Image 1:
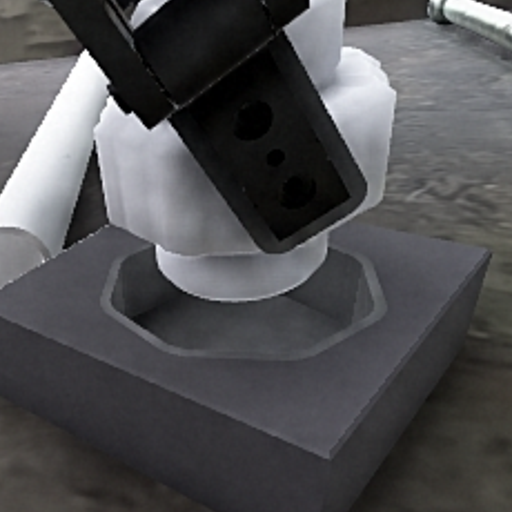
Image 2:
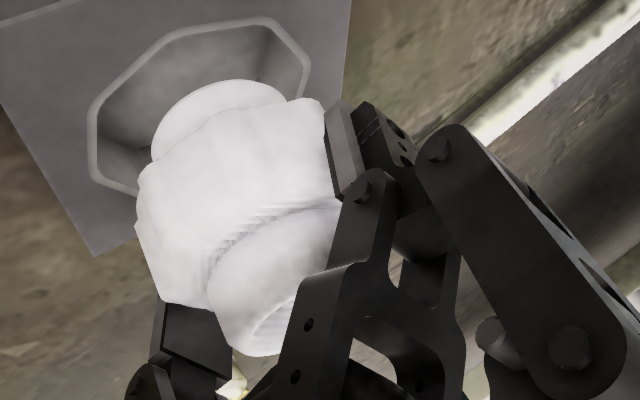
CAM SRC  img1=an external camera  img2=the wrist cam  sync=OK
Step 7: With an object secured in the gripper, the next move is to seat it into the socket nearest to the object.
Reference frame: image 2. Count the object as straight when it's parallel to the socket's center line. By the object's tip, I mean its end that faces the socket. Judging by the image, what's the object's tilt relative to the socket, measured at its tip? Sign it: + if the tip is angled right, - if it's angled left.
5.4°

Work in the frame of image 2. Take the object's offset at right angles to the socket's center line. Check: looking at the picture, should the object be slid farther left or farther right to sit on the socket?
Farther left

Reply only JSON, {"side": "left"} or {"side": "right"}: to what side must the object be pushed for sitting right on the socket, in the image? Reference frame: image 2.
{"side": "left"}

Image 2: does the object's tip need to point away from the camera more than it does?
no

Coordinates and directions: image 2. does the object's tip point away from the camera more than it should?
yes

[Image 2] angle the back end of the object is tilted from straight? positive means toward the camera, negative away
+2.6°
